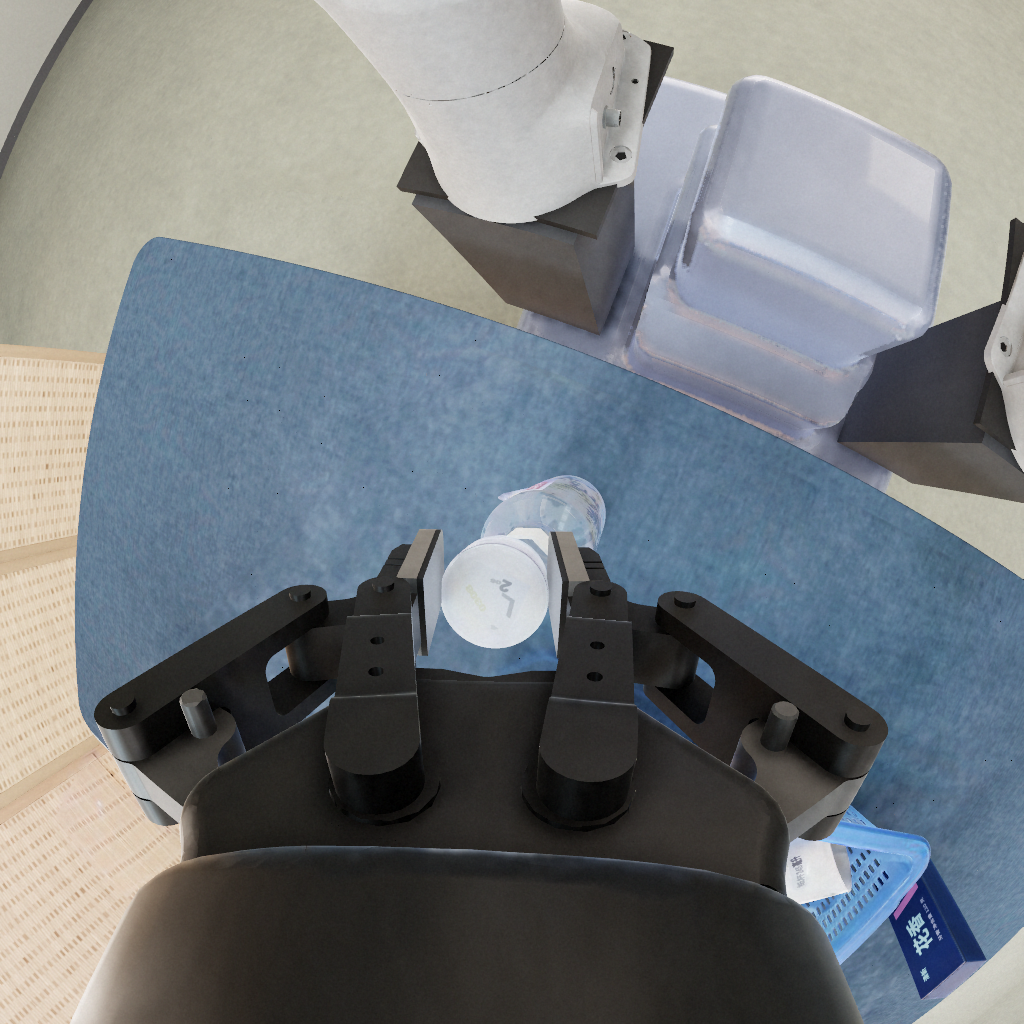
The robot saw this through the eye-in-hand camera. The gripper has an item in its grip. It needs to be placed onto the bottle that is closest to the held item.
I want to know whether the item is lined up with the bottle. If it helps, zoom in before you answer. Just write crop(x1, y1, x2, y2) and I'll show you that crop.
crop(440, 490, 600, 650)
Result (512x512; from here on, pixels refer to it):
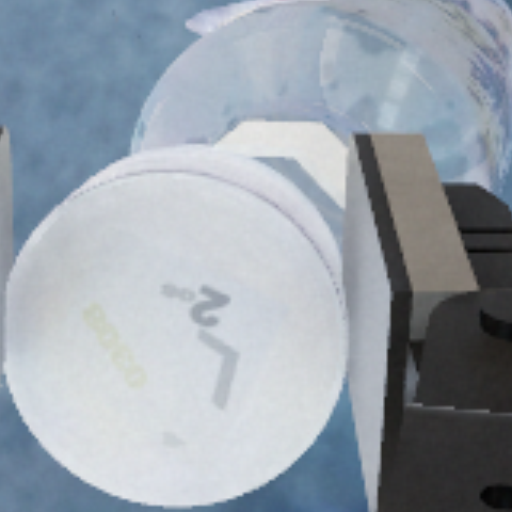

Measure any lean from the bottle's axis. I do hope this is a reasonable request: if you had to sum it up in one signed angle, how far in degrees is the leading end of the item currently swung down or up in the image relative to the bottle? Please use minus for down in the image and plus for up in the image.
-4°

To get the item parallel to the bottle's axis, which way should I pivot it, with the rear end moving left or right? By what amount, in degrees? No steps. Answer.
9 deg left

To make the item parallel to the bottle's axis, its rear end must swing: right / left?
Left

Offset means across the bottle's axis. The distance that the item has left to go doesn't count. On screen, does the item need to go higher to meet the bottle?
No

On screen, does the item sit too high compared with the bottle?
Yes

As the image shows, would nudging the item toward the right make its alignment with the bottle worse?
Yes
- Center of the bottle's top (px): [255, 244]
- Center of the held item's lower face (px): [191, 298]
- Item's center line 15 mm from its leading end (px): [177, 328]
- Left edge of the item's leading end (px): [37, 293]
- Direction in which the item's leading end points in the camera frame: [0.07, -0.06, 1.00]
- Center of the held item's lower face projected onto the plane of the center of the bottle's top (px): [262, 224]
